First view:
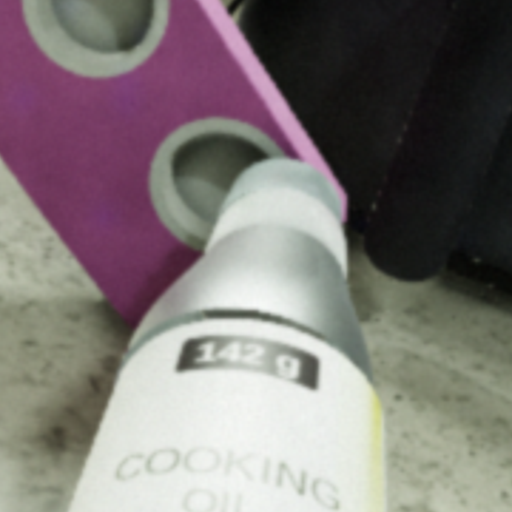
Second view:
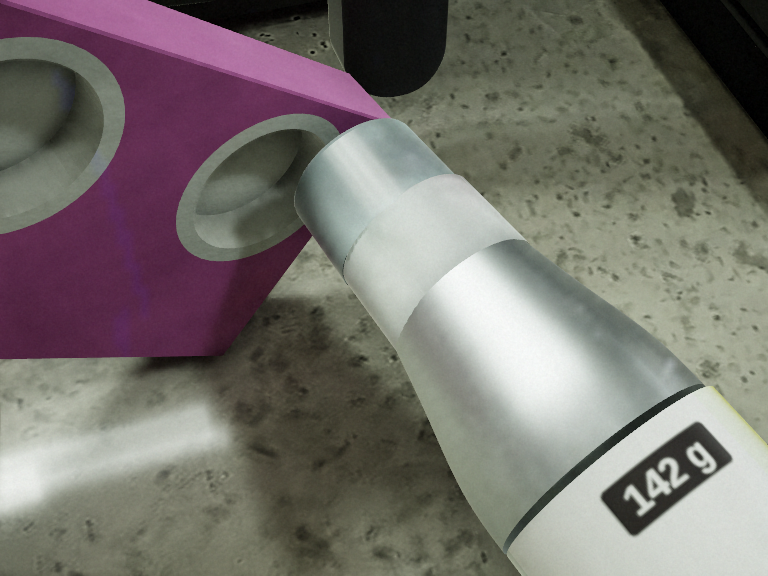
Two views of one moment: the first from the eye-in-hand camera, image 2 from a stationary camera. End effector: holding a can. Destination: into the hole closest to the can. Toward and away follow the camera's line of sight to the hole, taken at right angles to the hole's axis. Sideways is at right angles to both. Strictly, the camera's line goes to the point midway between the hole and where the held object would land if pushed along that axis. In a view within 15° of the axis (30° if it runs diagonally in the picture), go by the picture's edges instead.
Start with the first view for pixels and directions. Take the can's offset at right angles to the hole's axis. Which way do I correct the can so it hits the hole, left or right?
left
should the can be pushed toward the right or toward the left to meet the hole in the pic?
toward the left
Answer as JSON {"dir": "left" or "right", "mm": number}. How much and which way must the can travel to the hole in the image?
{"dir": "left", "mm": 19.3}
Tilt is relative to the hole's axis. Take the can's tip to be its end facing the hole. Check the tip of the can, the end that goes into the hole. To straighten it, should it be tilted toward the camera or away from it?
Away from it
